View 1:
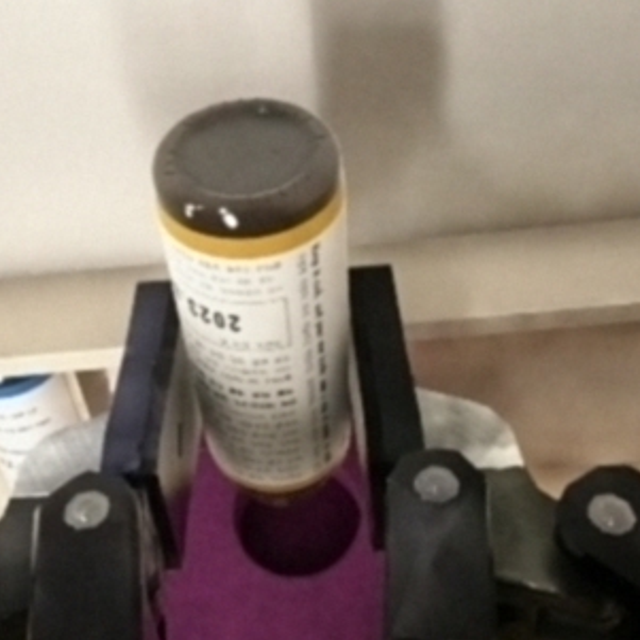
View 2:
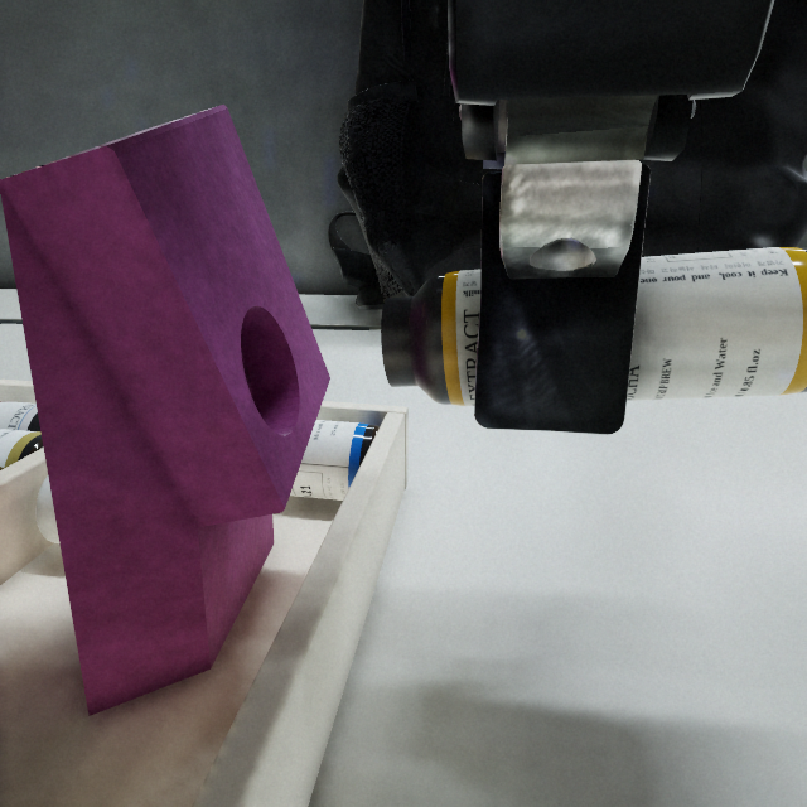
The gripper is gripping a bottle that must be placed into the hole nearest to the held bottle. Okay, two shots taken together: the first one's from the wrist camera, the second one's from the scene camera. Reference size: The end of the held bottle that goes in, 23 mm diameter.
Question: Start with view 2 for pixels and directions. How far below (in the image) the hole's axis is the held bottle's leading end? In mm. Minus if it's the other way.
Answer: -0.2
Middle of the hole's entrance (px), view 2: [272, 370]
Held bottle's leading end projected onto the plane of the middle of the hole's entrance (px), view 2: [272, 369]
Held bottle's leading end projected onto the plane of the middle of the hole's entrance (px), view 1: [296, 511]
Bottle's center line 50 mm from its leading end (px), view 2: [686, 326]
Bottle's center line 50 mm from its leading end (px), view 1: [258, 263]
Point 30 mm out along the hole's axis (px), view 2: [427, 335]
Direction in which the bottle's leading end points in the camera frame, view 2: [-0.98, 0.04, 0.19]
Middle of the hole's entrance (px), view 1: [296, 510]
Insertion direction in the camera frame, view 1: [0.08, 0.59, 0.80]
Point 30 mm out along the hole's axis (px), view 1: [279, 447]
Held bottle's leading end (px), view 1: [283, 464]
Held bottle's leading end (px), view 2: [391, 342]
